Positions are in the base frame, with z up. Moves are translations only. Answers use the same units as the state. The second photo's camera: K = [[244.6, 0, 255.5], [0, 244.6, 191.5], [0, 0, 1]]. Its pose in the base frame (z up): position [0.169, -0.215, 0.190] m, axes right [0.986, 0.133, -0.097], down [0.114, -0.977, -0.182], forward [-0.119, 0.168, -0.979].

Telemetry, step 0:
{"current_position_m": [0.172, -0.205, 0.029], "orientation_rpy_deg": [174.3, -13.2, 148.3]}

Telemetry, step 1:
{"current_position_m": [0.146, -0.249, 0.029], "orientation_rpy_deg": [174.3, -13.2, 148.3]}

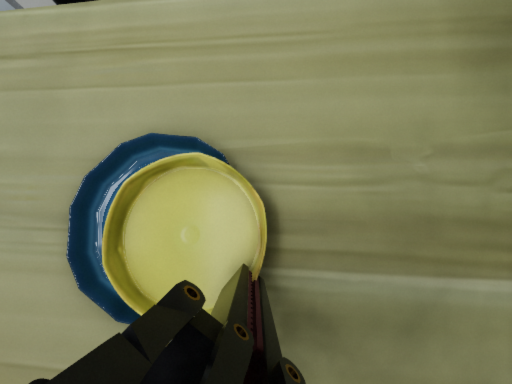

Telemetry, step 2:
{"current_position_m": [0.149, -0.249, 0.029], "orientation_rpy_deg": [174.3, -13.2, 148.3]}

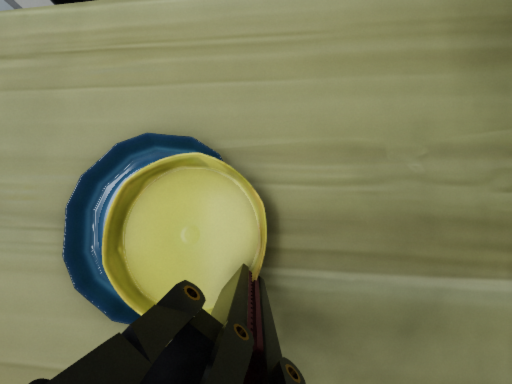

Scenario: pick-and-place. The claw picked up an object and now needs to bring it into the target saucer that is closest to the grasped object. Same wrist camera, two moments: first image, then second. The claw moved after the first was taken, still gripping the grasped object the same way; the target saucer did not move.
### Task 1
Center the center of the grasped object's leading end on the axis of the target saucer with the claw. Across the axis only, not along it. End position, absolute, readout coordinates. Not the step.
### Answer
[0.117, -0.244, 0.029]
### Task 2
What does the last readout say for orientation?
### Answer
[174.3, -13.2, 148.3]
